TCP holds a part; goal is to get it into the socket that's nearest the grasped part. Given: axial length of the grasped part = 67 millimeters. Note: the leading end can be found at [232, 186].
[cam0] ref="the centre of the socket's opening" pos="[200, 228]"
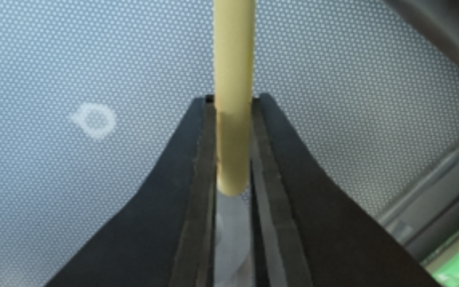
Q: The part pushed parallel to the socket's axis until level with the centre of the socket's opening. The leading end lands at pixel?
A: [231, 231]
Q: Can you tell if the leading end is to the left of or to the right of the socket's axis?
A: right
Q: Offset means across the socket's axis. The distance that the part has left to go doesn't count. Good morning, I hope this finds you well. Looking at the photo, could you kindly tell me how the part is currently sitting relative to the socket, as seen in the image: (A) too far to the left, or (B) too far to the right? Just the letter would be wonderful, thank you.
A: B
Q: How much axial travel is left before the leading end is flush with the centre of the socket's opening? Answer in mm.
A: 19 mm
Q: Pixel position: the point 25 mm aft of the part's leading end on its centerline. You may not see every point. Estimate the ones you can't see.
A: [233, 113]
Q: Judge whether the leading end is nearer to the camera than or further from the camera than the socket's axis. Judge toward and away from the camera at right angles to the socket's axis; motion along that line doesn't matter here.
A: nearer
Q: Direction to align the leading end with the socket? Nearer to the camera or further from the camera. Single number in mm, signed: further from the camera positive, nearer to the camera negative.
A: 1
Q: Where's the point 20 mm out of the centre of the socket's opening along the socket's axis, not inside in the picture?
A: [198, 182]
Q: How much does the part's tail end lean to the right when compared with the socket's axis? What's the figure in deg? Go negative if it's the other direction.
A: 0
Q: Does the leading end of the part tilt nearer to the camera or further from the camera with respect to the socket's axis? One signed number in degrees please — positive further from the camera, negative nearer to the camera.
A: -1
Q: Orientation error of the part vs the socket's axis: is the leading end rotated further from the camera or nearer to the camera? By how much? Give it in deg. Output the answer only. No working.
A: nearer, 1°
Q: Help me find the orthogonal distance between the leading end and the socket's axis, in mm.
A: 8 mm
